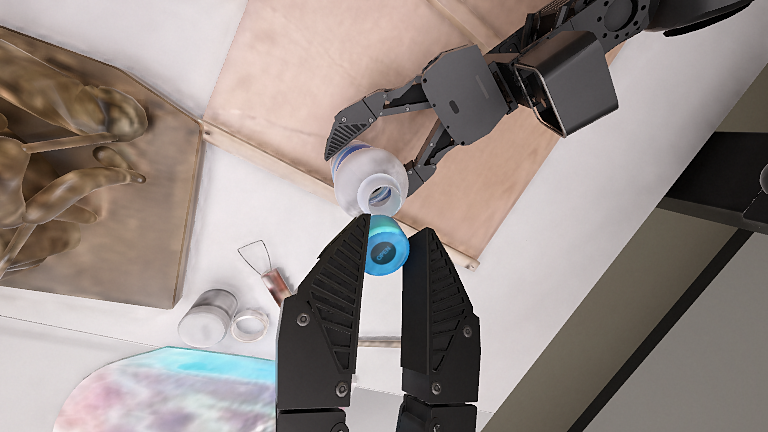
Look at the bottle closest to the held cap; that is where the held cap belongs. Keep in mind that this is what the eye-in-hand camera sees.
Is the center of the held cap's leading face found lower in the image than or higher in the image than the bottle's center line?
Lower
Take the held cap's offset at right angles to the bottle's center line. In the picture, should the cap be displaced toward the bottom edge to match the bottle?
No
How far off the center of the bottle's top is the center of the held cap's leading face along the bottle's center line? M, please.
0.030 m
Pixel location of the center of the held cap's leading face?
x=376, y=238
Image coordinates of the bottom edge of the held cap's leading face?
x=376, y=261
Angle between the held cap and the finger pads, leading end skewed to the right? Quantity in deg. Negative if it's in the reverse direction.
-1
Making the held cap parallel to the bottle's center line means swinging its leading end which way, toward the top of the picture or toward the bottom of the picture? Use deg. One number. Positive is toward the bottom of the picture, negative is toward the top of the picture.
4
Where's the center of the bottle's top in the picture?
x=384, y=201
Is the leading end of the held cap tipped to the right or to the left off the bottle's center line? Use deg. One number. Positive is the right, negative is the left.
-1
